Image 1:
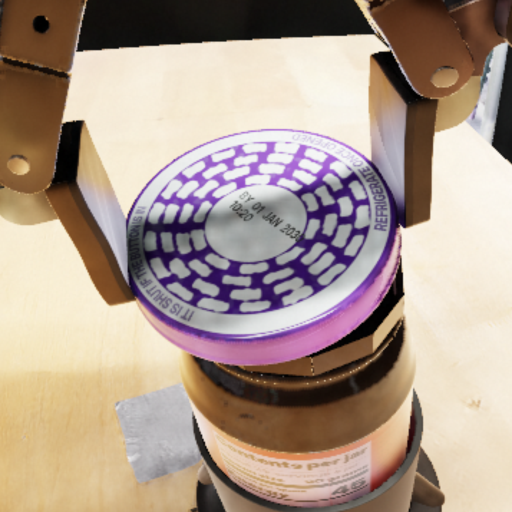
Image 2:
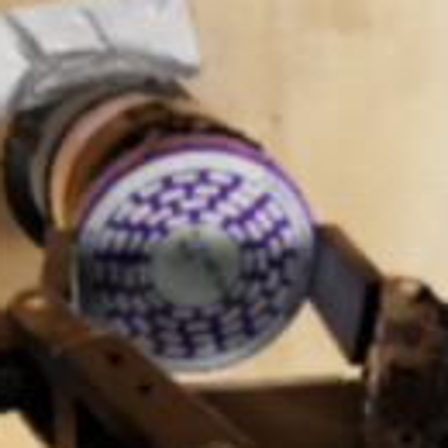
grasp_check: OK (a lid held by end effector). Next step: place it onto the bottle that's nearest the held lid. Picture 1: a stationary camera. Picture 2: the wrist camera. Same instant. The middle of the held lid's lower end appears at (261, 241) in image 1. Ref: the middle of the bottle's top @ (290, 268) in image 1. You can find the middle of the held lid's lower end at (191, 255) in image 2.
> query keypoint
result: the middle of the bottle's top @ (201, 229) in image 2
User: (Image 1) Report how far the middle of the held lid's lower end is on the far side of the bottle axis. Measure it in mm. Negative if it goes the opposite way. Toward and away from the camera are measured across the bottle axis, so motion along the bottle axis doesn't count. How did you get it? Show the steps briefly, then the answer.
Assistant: Image 1: leading end at (261, 241), bottle at (290, 268)
Image 2: leading end at (191, 255), bottle at (201, 229)
Let g be the gap along the axis, d the offset away from image 1's camera, and s the offset to the right in image 1
s ≈ -6.8 mm
In image 1 it looks 6.8 mm out along the axis: 0.75 g + 0.66 d + 0.02 s = 6.8
In image 2 it looks 7.2 mm across the axis (down is positive): -0.88 d - 0.48 s = 7.2
Solving: g = 13.2 mm, d = -4.5 mm
Answer: -4.5
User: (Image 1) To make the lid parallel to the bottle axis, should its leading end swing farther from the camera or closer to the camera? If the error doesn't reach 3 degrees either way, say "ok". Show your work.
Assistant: Leading end at (261, 241)
10 mm back along its center line: (252, 212)
If it were straight, that would be at (257, 207)
The difference has a component of 4.4 px closer to the camera
At about 2.53 px/mm, that's 4.4 / 2.53 = 1.7 mm
Its rear end leans asin(1.7 / 10) = 10° that way, so its leading end points farther from the camera
Answer: closer
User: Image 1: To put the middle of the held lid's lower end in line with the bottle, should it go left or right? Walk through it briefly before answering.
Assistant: Leading end at (261, 241), bottle at (290, 268)
Gap along the axis ≈ 13.2 mm
Pushed straight on, it lands at (265, 281)
Its miss has a component of 26.3 px left
Scale that way ≈ 3.85 px/mm
Offset = 26.3 / 3.85 = 6.8 mm
Answer: right
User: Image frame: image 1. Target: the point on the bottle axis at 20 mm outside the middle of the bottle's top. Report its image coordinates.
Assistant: (286, 206)
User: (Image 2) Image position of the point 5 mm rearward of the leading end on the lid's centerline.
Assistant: (194, 263)
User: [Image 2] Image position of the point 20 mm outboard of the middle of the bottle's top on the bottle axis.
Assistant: (226, 247)
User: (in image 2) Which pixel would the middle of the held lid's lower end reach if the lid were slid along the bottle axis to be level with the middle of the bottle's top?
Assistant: (177, 243)
